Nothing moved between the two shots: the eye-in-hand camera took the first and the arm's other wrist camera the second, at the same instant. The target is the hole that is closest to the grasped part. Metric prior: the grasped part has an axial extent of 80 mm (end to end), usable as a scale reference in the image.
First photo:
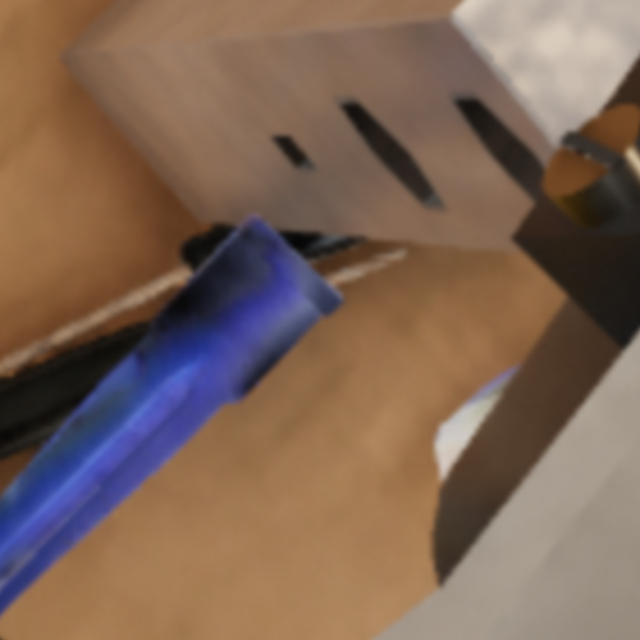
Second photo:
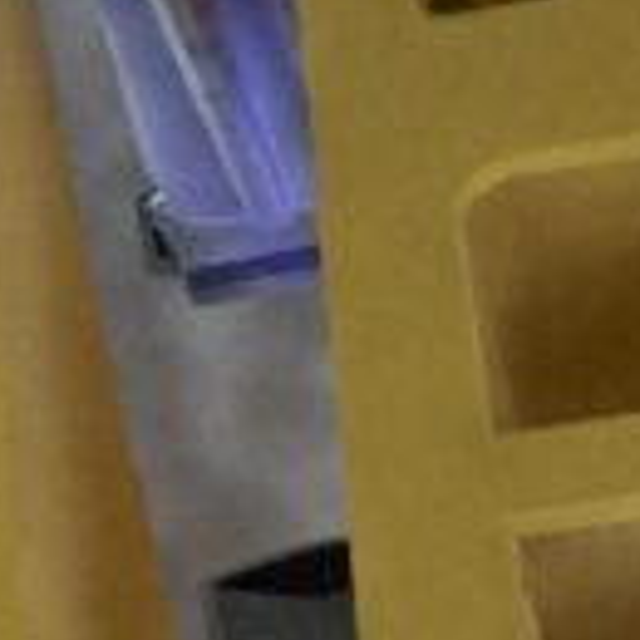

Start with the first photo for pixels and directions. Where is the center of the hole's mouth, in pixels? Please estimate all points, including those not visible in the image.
(392, 154)

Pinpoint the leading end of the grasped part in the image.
(300, 255)

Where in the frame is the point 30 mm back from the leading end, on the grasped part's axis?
(68, 492)

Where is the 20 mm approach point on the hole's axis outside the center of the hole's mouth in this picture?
(248, 304)

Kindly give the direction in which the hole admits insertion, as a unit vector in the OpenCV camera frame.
[0.70, -0.66, 0.27]

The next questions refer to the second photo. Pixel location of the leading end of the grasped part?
(300, 260)

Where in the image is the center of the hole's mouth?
(275, 219)

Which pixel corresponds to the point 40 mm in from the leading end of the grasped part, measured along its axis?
(201, 23)

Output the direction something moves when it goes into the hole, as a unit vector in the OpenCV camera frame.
[0.09, 0.03, 1.00]

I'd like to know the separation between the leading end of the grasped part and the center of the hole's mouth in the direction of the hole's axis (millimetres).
14 mm

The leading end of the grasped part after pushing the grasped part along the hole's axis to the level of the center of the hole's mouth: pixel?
(289, 254)

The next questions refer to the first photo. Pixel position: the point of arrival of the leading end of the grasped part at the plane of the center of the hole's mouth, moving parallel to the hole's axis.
(400, 151)

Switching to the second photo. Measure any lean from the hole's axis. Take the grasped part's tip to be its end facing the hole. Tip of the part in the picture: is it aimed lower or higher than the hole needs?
lower

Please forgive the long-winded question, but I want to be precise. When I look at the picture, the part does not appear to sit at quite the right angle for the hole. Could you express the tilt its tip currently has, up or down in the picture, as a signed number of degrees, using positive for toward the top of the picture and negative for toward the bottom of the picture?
-14.7°

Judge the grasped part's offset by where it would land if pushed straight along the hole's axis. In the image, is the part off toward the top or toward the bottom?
Bottom

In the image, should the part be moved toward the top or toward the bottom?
Top
